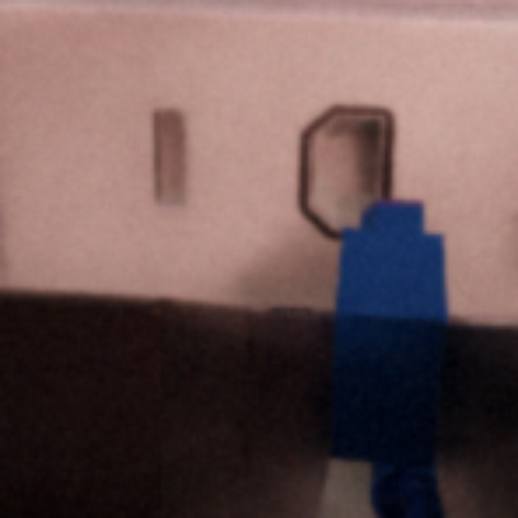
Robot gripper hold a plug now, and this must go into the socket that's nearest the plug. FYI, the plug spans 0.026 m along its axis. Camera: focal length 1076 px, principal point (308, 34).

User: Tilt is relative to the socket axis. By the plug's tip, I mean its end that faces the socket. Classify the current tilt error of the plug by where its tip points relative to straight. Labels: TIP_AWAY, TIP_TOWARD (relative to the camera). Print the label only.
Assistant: TIP_TOWARD
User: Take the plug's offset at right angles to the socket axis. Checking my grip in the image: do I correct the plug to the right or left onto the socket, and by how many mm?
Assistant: Left, 6.3 mm
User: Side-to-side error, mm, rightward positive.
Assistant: 6.3 mm
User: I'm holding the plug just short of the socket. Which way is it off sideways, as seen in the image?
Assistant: Right.
